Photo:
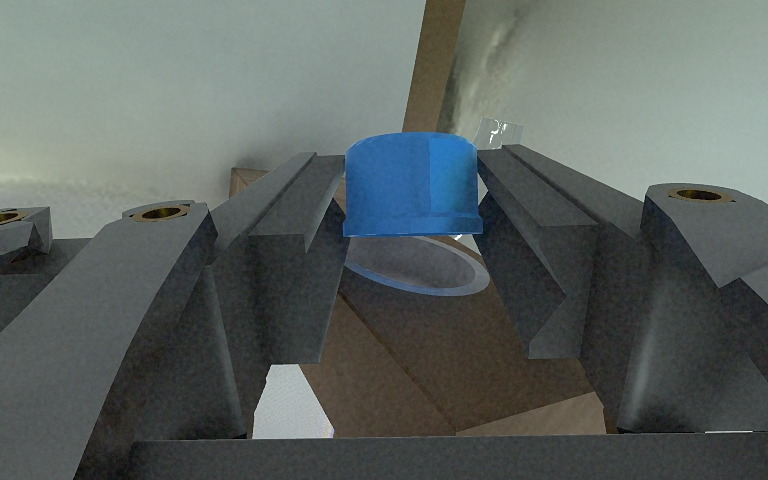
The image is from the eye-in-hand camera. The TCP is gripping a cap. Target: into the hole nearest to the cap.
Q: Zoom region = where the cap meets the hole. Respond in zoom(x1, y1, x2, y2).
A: zoom(230, 90, 530, 390)
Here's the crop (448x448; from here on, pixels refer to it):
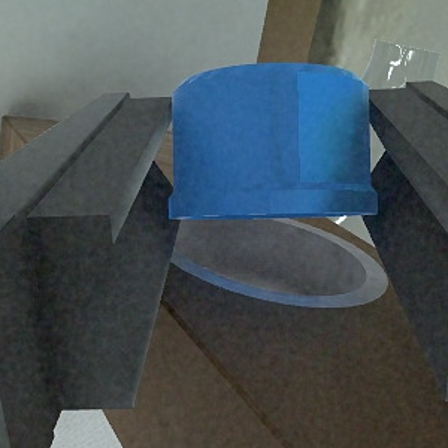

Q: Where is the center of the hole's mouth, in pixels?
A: (267, 249)

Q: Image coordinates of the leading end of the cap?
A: (272, 216)

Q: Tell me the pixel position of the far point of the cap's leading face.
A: (279, 218)

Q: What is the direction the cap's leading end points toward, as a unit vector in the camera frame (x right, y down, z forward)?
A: [0.02, 1.00, -0.01]

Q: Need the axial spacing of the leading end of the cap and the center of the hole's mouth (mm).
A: 11 mm

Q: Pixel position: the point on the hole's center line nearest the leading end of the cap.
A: (281, 193)

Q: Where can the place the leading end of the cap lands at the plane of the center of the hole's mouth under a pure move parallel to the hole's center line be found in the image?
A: (257, 278)

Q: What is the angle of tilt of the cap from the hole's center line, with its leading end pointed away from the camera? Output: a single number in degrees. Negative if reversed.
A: -18

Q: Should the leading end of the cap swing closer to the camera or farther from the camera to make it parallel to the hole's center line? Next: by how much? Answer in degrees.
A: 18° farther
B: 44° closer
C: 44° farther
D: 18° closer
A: A

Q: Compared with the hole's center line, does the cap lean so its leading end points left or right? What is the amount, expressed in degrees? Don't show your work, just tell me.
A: Right, 15°

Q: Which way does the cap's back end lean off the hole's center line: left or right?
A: Left

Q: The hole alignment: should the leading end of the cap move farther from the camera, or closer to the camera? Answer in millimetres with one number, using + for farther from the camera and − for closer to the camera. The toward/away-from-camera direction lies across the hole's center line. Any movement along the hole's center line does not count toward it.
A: 15
